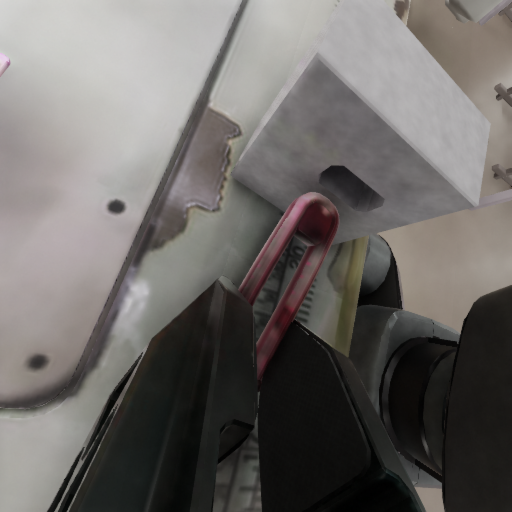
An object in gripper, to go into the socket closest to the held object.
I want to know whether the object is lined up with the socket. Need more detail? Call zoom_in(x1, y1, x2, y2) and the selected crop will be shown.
zoom_in(220, 120, 460, 360)
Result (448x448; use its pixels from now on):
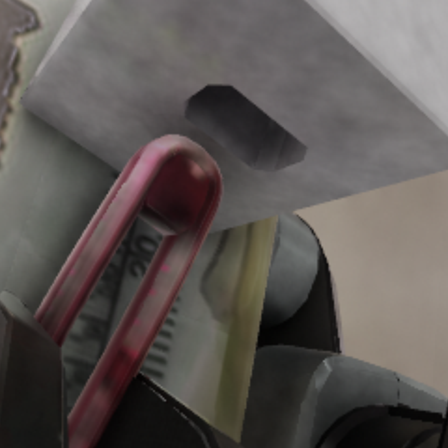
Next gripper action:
Swing the object's back end 7° to the right and 4° toward the viewer, pivoting on its leading end. Move the object 7.1 mm to the right and 4.0 mm toward the viewer. Then slide it straight in.
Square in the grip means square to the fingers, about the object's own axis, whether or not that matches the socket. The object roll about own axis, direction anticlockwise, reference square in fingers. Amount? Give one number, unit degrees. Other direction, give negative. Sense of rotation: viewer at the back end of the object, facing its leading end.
-1
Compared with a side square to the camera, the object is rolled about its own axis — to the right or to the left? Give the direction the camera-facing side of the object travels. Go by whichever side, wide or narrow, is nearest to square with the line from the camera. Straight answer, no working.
right
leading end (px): (194, 150)
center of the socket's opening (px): (243, 131)
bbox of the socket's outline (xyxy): [183, 84, 306, 171]
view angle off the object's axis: 60°
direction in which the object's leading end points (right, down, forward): [0.50, -0.84, 0.21]
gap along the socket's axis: 4.0 mm
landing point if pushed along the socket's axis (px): (201, 133)
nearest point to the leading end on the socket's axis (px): (237, 149)
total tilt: 8°
